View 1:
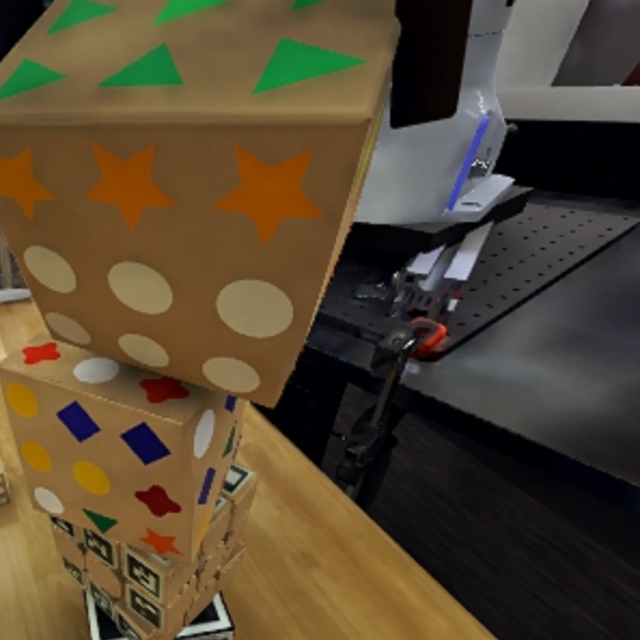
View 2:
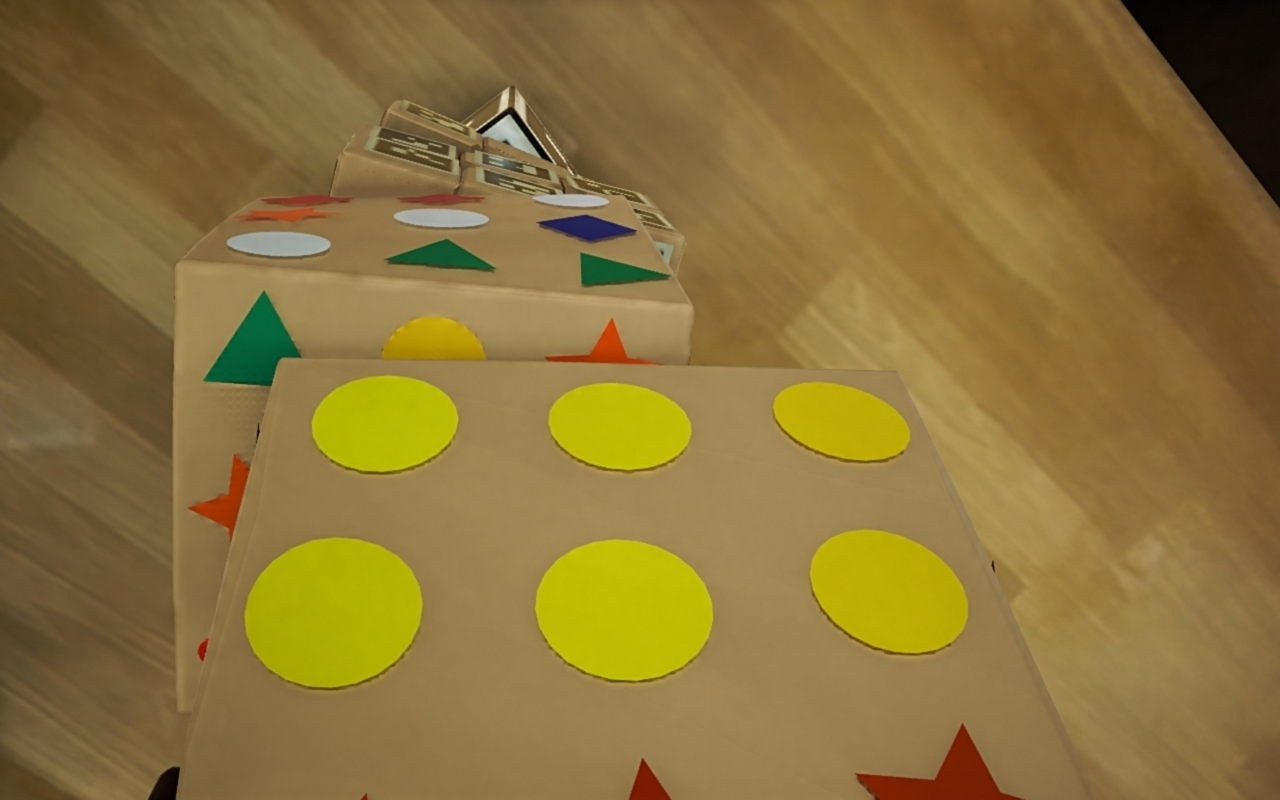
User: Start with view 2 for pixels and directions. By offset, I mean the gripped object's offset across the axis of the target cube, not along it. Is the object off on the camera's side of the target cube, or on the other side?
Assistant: the camera's side
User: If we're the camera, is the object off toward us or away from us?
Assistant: toward us
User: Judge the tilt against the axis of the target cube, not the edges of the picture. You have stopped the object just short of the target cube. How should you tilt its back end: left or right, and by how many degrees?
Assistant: Left, 4°
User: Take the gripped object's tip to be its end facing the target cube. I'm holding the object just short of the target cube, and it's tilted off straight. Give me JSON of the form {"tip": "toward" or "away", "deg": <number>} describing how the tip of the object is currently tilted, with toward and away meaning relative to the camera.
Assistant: {"tip": "toward", "deg": 22}
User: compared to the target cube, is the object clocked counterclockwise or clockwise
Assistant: counterclockwise
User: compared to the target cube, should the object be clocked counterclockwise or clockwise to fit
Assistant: clockwise
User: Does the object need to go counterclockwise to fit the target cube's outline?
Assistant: No
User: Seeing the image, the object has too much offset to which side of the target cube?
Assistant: The right
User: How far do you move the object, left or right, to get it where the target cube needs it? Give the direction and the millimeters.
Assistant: 16.5 mm left
